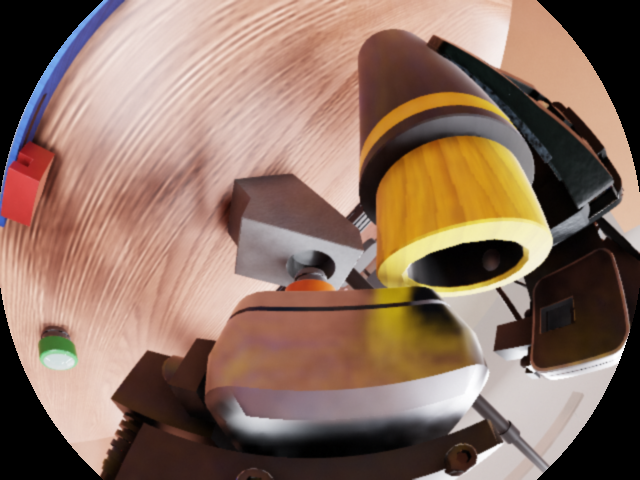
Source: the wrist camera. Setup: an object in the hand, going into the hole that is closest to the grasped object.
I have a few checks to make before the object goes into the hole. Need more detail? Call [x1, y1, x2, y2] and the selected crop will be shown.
[260, 210, 360, 310]
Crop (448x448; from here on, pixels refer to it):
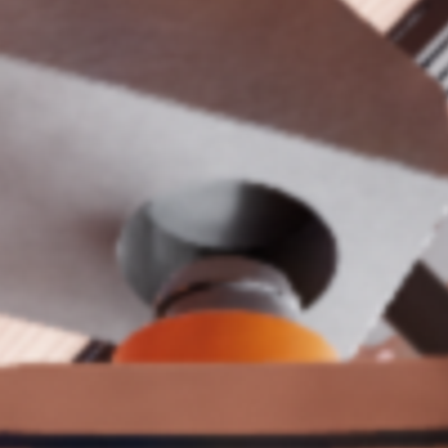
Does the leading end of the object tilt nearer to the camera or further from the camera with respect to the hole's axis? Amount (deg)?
Nearer, 8°
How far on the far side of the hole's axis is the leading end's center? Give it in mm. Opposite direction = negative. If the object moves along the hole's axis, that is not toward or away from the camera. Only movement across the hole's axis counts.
0.1
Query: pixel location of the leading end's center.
(227, 289)
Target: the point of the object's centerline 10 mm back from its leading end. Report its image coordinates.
(226, 348)
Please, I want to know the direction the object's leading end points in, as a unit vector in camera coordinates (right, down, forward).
[-0.01, -0.74, 0.67]
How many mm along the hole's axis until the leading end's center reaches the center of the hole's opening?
5.7 mm
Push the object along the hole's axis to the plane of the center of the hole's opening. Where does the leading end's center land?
(228, 261)
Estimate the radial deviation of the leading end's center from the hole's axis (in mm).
0.1 mm
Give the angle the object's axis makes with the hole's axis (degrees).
8°
